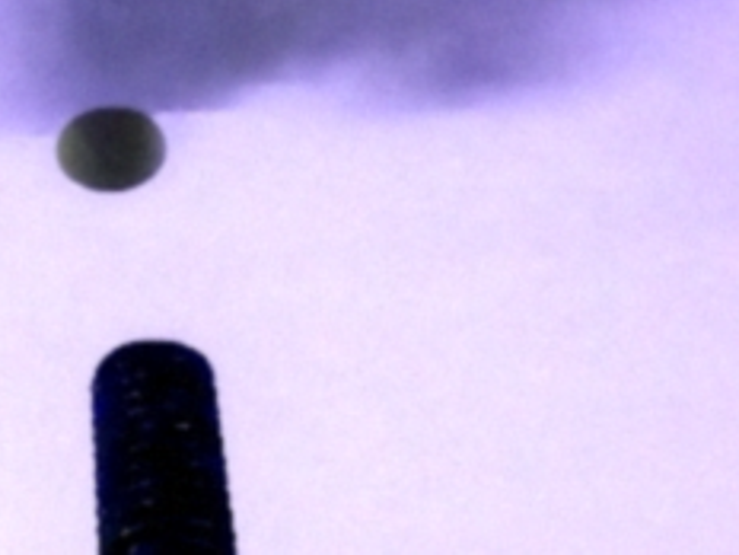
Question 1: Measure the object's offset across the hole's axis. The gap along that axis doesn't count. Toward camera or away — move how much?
3 mm away from the camera.

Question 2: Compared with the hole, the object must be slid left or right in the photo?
Left
